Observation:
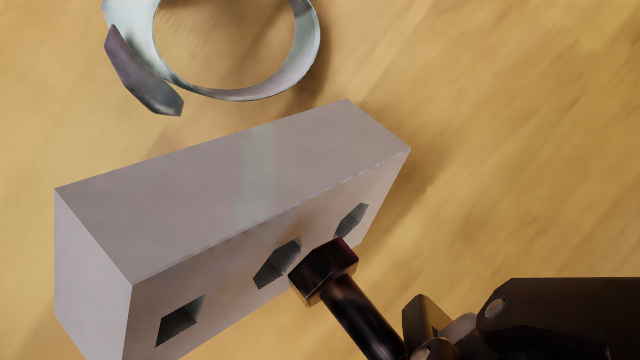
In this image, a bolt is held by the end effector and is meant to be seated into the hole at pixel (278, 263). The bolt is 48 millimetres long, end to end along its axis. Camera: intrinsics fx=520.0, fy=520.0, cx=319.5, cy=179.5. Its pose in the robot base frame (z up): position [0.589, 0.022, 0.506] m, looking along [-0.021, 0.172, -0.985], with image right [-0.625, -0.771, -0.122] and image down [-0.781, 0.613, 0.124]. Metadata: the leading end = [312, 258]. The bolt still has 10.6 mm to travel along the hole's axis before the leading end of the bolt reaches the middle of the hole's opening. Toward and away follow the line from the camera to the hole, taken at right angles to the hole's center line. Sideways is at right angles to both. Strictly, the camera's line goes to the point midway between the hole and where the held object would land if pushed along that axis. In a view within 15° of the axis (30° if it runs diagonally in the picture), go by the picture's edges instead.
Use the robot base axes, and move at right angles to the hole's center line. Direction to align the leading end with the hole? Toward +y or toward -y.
+y
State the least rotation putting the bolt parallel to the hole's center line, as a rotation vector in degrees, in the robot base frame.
[2, 2, 7]
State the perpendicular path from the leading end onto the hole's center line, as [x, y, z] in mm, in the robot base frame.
[-5.5, 10.5, -6.8]
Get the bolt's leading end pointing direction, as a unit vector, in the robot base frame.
[0.93, 0.10, -0.35]
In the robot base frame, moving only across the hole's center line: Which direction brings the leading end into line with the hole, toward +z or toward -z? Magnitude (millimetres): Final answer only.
7 mm -z
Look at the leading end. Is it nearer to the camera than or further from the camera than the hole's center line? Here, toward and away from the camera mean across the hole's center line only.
Nearer
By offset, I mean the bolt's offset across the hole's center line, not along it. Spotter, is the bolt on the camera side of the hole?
Yes
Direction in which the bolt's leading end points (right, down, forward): [-0.62, -0.71, 0.35]
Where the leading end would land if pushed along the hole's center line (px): [289, 236]
